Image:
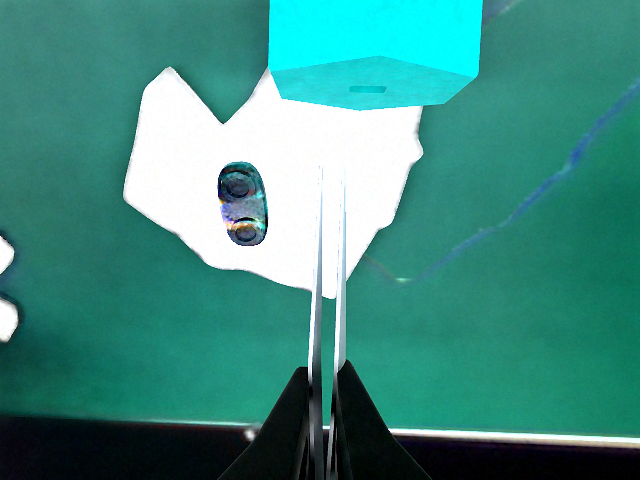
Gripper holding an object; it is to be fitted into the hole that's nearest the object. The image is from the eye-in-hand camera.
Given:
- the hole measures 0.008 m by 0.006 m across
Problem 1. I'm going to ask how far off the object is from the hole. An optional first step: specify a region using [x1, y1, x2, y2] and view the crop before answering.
[150, 60, 400, 310]
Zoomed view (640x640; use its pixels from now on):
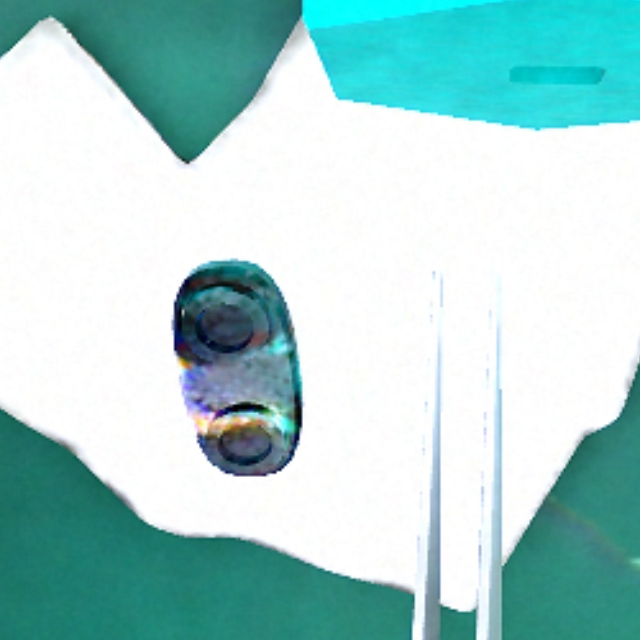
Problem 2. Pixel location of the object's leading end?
(466, 269)
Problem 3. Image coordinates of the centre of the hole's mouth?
(556, 75)
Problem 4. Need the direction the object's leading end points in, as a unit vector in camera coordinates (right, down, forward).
[0.02, -1.00, -0.07]
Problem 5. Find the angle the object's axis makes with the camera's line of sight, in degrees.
85 deg
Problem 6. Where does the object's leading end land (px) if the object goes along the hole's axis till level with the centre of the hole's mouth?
(473, 74)
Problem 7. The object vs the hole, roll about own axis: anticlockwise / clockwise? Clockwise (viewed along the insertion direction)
anticlockwise
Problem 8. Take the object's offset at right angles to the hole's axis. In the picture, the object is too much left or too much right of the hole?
Too much left
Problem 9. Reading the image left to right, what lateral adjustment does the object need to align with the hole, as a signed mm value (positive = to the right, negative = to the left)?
+7 mm
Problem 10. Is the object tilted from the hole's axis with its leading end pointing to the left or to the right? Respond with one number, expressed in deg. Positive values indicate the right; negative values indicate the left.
0
